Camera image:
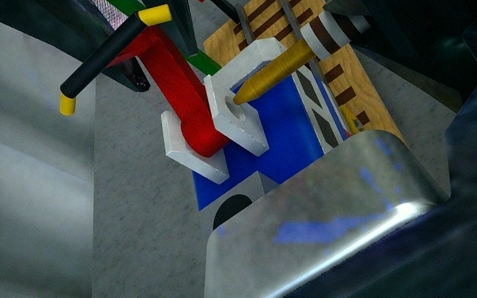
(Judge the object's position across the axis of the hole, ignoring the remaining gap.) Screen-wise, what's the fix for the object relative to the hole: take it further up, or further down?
Take it further down on the screen.
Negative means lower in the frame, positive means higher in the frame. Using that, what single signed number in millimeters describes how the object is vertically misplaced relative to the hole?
+1.9 mm
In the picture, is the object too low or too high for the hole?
It's too high in the picture.
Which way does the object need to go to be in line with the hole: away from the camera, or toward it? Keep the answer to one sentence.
It needs to go toward the camera.
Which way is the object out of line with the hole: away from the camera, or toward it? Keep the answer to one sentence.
It is out of line away from the camera.
